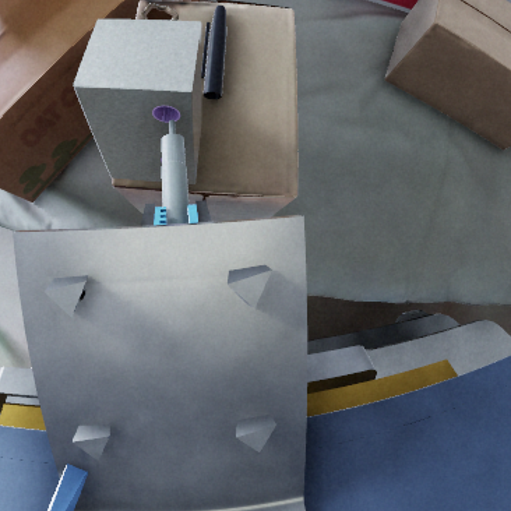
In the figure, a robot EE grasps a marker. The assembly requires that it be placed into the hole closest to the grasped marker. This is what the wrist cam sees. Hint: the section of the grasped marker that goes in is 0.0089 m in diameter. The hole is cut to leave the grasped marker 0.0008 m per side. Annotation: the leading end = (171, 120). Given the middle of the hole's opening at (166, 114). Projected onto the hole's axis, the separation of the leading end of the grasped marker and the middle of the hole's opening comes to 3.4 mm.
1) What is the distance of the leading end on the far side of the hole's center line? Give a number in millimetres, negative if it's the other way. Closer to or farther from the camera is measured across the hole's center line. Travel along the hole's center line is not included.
-1

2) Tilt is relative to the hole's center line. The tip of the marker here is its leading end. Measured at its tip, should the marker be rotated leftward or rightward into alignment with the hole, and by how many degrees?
Rightward, 9°

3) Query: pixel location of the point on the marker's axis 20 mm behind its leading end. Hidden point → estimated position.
(173, 162)

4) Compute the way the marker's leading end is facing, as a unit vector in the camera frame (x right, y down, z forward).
[-0.09, -0.88, 0.47]

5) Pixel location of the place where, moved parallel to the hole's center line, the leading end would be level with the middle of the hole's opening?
(172, 113)
